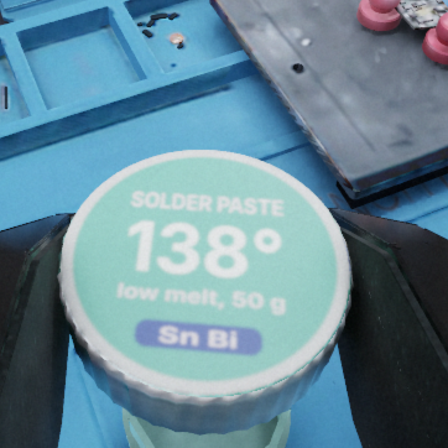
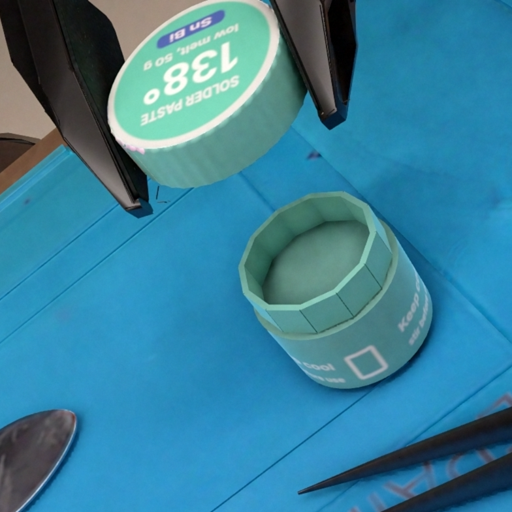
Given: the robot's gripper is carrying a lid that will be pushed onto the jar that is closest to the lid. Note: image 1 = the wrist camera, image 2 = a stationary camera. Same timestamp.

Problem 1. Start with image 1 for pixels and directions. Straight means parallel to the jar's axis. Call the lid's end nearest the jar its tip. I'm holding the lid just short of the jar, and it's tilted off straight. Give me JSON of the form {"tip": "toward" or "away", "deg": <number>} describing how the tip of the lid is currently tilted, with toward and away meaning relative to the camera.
{"tip": "toward", "deg": 2}

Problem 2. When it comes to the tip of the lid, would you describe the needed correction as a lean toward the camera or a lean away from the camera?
Away

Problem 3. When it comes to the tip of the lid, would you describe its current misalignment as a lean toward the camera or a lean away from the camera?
Toward

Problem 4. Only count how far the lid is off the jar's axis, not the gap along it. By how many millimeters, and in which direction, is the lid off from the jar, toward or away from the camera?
1.7 mm toward the camera

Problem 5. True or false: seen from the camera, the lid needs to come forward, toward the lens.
False

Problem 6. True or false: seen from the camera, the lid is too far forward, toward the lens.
True

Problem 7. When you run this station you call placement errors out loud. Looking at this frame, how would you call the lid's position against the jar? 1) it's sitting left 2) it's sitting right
1
